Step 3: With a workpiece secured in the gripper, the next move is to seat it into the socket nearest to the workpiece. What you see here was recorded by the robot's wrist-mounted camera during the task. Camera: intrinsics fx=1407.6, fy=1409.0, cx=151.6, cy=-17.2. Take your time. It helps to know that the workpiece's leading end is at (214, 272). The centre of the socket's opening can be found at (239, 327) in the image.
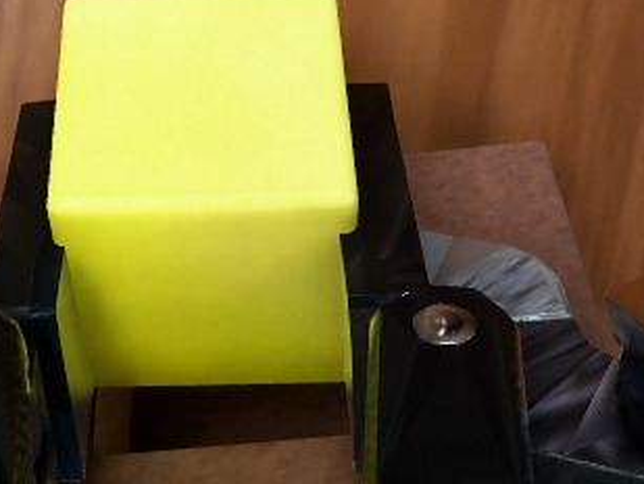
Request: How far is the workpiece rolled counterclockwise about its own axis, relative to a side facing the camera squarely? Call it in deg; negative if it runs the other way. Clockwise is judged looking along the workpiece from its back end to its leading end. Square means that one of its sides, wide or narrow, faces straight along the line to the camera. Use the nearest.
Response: -2.0
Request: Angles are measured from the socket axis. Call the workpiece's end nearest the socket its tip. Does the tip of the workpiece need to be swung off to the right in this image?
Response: Yes.
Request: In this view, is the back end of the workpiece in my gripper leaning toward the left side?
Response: No
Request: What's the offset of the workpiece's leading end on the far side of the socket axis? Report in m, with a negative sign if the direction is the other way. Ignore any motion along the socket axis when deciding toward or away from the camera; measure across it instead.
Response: +0.0039
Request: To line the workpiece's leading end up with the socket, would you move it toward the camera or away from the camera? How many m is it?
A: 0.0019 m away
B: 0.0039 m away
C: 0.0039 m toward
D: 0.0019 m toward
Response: C
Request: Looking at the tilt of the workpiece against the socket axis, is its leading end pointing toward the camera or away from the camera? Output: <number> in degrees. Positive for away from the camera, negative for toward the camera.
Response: +10.6
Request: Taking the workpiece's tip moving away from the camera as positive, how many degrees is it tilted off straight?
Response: 10.6°
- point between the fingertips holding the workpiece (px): (209, 162)
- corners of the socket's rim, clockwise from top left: (110, 242), (370, 216), (399, 431), (88, 456)
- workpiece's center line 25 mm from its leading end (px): (206, 116)
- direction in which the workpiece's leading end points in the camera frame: [0.06, 0.76, 0.65]
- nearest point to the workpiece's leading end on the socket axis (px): (233, 294)
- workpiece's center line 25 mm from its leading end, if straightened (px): (179, 90)
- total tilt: 11.7°
